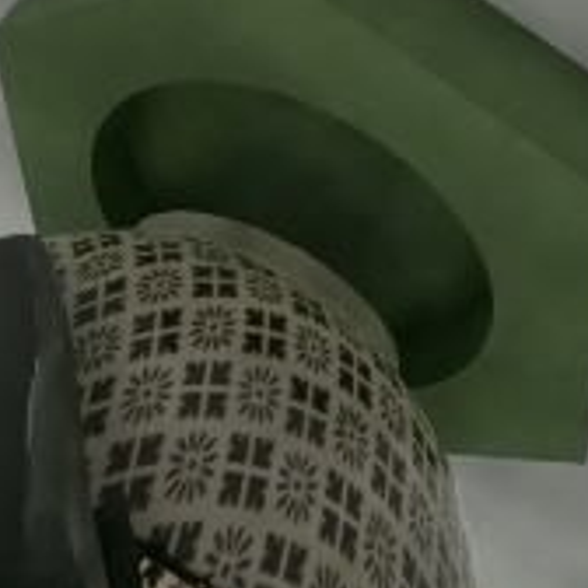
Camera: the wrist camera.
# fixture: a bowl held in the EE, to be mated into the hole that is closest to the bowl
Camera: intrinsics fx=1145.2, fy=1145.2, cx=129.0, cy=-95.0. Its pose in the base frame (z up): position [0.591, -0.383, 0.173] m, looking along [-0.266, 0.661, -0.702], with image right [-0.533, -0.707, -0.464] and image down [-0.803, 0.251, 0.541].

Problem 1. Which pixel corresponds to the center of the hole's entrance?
x=276, y=244

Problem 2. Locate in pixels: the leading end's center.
x=258, y=304

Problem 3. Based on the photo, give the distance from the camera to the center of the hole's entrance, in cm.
22.0 cm

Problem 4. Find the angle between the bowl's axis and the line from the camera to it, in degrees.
64°

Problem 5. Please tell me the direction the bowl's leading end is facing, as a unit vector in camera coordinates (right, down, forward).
[0.47, -0.62, 0.63]

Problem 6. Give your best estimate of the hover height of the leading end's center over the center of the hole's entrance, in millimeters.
6.2 mm

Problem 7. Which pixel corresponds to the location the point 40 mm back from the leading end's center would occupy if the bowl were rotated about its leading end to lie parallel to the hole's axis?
x=162, y=500

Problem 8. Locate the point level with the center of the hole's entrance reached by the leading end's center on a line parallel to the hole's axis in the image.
x=271, y=278

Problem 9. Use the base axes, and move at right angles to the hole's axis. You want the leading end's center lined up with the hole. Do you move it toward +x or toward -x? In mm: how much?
+x, 8.4 mm

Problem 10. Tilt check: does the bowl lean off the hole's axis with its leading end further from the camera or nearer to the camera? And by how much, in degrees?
Nearer, 6°

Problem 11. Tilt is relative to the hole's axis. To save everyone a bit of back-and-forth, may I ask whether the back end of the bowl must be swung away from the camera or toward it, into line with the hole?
Toward

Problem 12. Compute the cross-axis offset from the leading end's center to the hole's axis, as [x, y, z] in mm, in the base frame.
[8.4, -6.4, 0.0]

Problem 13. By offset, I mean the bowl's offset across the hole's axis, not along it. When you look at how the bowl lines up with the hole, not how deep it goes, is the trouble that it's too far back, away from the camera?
Yes

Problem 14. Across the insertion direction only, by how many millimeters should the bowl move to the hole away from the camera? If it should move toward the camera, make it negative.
-10.4 mm

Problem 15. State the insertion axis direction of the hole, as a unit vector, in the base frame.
[0.00, 0.00, -1.00]

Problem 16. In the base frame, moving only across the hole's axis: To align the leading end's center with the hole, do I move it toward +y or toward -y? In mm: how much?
-y, 6.4 mm

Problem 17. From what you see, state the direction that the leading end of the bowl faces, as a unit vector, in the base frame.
[0.09, -0.07, -0.99]
